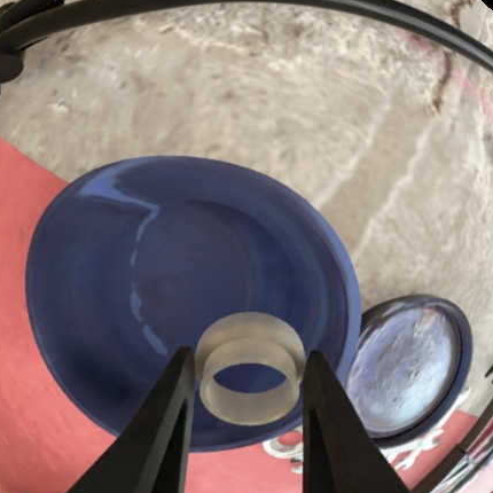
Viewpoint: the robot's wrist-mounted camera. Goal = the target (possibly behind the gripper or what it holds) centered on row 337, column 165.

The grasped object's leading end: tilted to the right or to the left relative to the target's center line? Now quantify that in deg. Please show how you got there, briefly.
Leading end at [250, 359]
10 mm back along its center line: [249, 378]
If it were straight, that would be at [250, 375]
The difference has a component of 1.0 px to the right
At about 3.06 px/mm, that's 1.0 / 3.06 = 0.3 mm
Its tail end leans asin(0.3 / 10) = 2° that way, so its leading end points to the left
So: left, 2 degrees

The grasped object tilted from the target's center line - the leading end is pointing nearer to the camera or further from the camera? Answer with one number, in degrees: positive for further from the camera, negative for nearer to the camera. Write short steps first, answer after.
If it were straight, the grasped object would be seen about 31° from end-on
It's seen about 38° from end-on
Its tail end leans 38 - 31 = 7° further from the camera, so its leading end points nearer to the camera
So: -7

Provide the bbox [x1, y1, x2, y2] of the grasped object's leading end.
[196, 312, 303, 395]

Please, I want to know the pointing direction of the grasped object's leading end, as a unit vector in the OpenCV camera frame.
[0.07, -0.39, 0.92]

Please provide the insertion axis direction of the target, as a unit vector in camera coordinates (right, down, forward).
[0.06, -0.27, 0.96]

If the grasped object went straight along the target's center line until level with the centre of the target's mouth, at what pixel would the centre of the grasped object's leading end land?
[249, 352]

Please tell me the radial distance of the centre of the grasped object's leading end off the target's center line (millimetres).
32.2 mm
